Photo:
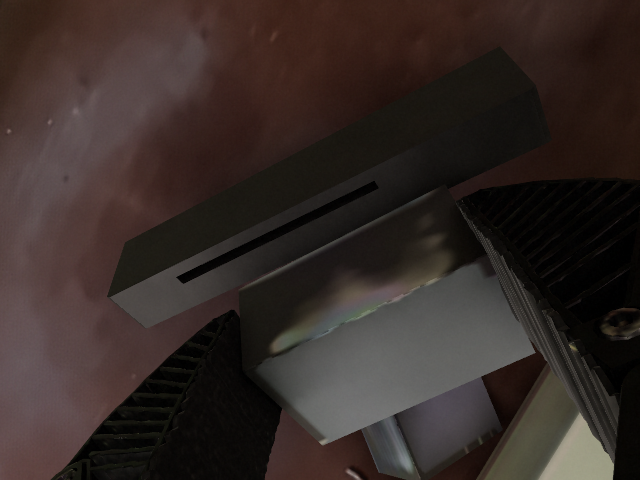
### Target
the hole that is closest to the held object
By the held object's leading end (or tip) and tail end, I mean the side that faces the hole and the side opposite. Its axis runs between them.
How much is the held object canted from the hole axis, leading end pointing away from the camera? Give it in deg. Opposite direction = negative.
1

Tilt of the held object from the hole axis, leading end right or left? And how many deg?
Left, 4°

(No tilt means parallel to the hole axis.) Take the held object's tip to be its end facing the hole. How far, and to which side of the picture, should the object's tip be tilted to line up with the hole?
4° to the right

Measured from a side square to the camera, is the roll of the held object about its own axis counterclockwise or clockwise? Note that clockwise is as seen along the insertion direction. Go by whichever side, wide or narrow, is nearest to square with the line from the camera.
Counterclockwise
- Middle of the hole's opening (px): (272, 235)
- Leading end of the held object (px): (338, 241)
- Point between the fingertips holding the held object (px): (365, 297)
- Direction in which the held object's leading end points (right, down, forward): [-0.13, -0.61, 0.78]
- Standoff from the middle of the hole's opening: 4 mm
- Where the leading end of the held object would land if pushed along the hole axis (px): (337, 229)
